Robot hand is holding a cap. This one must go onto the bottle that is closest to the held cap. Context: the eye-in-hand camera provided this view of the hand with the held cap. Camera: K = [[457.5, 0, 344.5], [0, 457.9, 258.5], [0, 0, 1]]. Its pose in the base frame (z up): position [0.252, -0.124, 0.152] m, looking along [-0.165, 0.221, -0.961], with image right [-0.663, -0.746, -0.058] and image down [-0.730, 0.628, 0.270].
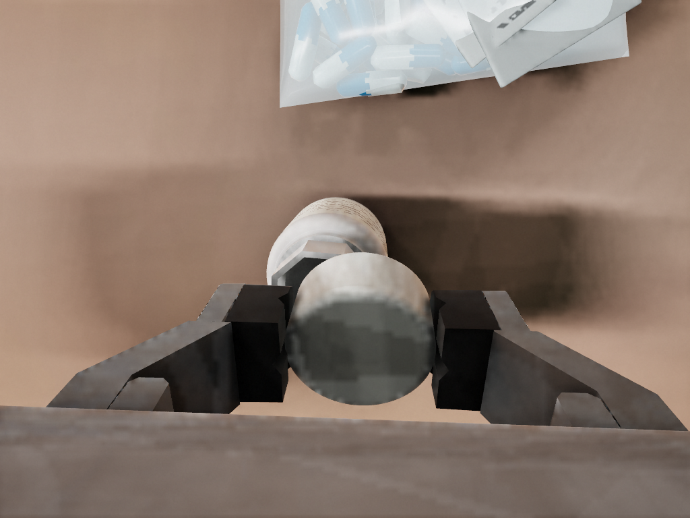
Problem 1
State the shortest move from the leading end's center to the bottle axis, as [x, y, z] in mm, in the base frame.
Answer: [7.0, 7.0, 0.0]
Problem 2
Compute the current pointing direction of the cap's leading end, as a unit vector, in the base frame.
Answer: [0.17, -0.18, -0.97]
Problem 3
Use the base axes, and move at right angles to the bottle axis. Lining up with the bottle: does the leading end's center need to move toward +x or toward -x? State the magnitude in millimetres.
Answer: +x, 7.0 mm
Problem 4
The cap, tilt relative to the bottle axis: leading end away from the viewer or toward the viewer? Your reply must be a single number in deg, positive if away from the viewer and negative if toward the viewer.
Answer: -14.2
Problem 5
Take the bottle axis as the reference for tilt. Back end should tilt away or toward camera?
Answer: toward
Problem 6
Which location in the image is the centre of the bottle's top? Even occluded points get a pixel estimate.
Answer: (319, 300)
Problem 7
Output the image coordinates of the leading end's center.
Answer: (362, 310)
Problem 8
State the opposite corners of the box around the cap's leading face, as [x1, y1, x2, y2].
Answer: [295, 251, 430, 361]
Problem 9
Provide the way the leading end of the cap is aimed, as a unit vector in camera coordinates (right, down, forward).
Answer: [0.08, -0.50, 0.86]
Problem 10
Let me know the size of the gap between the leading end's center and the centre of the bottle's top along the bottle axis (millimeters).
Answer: 4.1 mm
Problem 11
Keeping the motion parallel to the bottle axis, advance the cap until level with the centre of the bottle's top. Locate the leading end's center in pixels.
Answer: (362, 303)
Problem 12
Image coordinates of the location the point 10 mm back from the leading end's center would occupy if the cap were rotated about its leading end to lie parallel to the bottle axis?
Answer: (361, 329)
